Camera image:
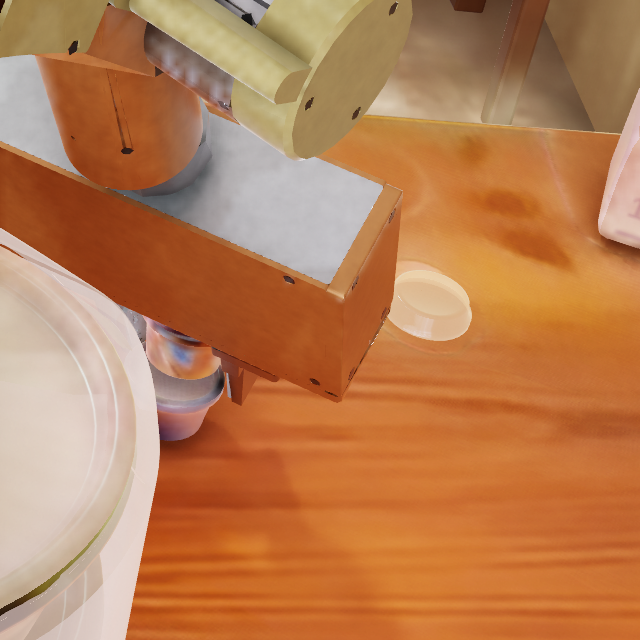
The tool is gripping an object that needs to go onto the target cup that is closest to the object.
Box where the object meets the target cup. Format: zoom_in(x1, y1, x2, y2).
zoom_in(60, 240, 260, 440)
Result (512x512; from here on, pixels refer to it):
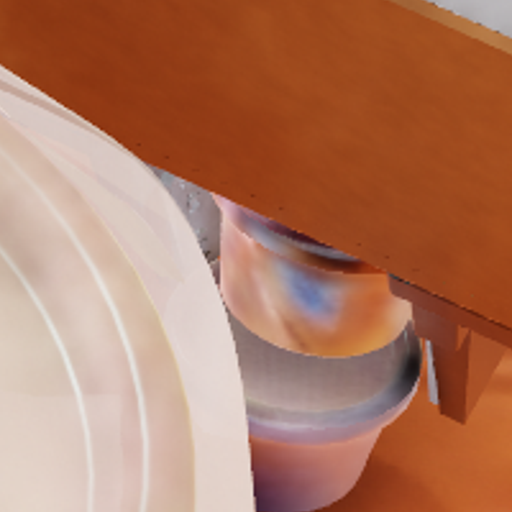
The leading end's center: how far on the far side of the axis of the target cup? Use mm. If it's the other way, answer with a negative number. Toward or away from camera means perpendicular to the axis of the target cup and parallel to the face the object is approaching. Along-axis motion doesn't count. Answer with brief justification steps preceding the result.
Leading end at [313, 300], target cup at [294, 333]
Gap along the axis ≈ 3.8 mm
Pushed straight on, it lands at [309, 318]
Its miss has a component of 17.6 px away from the camera
Scale that way ≈ 4.2 px/mm
Offset = 17.6 / 4.2 = 4.2 mm
=> 4.2
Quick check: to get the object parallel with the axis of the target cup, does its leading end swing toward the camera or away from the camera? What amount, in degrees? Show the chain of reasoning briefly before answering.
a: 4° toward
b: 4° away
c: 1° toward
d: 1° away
Leading end at [313, 300]
10 mm back along its center line: [325, 250]
If it were straight, that would be at [323, 252]
The difference has a component of 3.0 px away from the camera
At about 4.15 px/mm, that's 3.0 / 4.15 = 0.7 mm
Its top leans asin(0.7 / 10) = 4° that way, so its leading end points toward the camera
=> b
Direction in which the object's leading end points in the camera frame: [-0.23, 0.79, 0.56]
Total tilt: 4°
